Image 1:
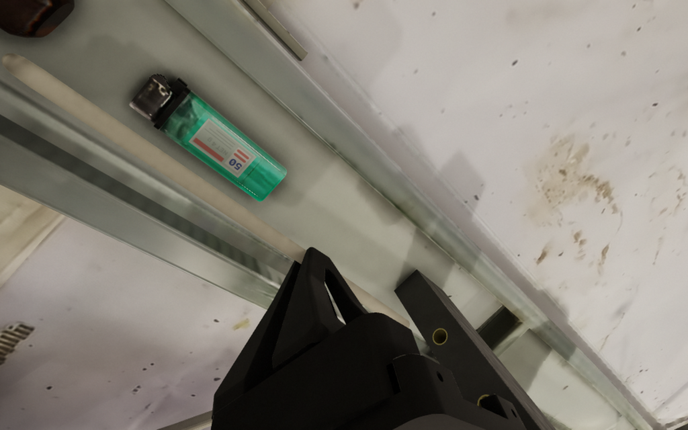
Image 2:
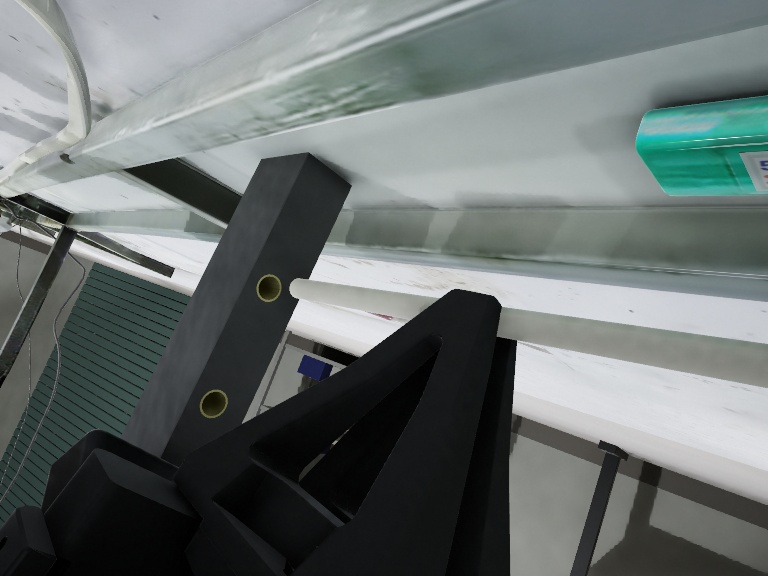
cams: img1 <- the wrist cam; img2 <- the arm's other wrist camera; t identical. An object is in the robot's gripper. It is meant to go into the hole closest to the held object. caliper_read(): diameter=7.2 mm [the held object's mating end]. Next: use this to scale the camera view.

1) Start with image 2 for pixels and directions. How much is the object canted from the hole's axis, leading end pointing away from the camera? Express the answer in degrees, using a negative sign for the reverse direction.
-1

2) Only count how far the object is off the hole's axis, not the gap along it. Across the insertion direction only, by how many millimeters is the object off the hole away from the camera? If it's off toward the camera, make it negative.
-6.6 mm

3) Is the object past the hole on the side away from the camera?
No
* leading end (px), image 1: (405, 325)
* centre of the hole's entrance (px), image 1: (439, 336)
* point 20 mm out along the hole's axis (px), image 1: (423, 325)
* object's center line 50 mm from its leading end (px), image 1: (354, 291)
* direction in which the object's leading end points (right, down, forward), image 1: [0.67, 0.55, 0.50]
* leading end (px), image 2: (297, 288)
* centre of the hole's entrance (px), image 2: (269, 288)
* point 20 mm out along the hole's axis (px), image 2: (294, 294)
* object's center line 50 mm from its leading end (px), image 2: (390, 303)
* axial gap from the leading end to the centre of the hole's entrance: 31.4 mm
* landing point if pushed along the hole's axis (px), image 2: (256, 279)
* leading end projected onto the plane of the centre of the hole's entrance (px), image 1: (431, 342)

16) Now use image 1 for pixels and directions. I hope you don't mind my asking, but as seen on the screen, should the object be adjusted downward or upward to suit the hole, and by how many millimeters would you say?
Upward, 6.2 mm

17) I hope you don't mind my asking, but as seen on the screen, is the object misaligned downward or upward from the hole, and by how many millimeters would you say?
Downward, 6.2 mm
